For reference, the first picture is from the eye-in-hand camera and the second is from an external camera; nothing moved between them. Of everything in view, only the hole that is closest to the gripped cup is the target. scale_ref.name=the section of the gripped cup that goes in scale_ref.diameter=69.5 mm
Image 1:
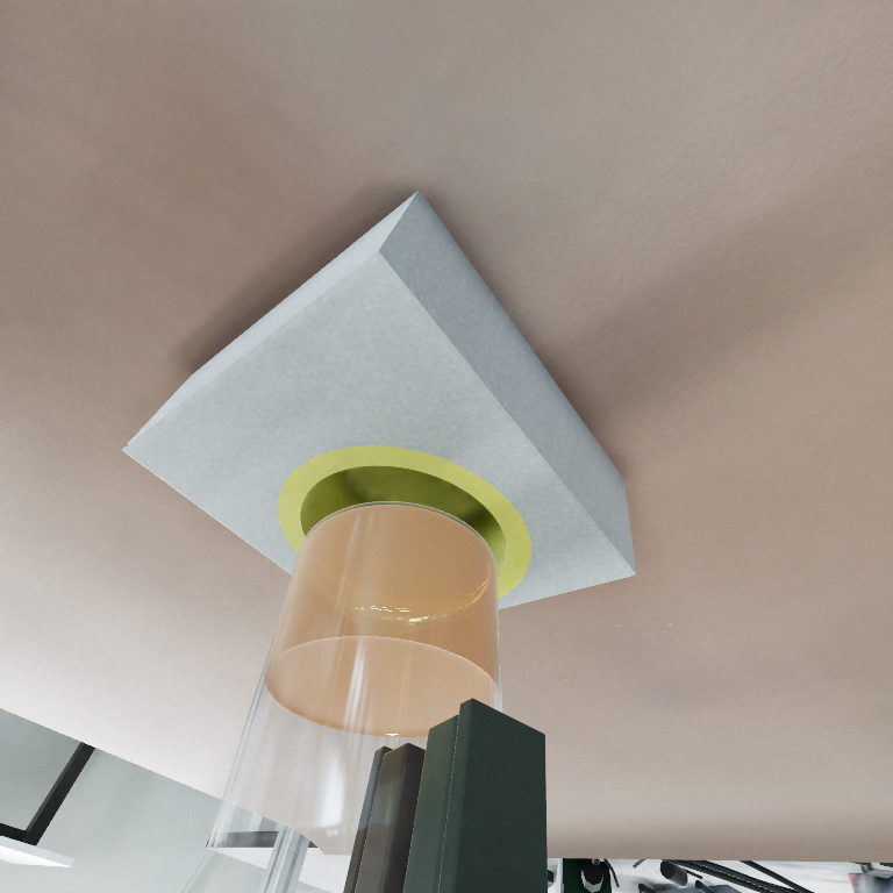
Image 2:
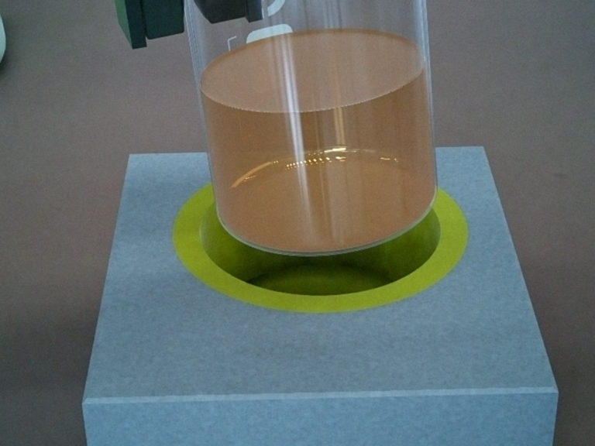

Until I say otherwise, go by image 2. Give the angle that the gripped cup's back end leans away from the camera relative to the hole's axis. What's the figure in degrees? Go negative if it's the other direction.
4
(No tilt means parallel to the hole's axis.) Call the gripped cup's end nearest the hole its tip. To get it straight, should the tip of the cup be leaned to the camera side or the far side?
Lean it 4° to the far side.
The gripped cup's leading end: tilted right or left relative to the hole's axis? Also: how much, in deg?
right, 6 deg
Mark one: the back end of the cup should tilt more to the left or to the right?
right
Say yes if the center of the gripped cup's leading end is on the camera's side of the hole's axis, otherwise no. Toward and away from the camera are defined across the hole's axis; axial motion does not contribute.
no
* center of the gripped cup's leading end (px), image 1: (399, 560)
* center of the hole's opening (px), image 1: (402, 541)
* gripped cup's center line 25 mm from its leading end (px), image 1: (391, 624)
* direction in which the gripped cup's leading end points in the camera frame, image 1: [0.04, -0.67, 0.74]
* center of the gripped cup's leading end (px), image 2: (327, 207)
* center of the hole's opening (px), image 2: (319, 226)
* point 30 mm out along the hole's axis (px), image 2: (319, 141)
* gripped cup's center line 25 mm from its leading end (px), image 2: (319, 134)
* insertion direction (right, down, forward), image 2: [0.01, 0.85, 0.52]
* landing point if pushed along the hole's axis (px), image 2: (327, 221)
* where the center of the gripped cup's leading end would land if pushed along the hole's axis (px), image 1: (402, 549)
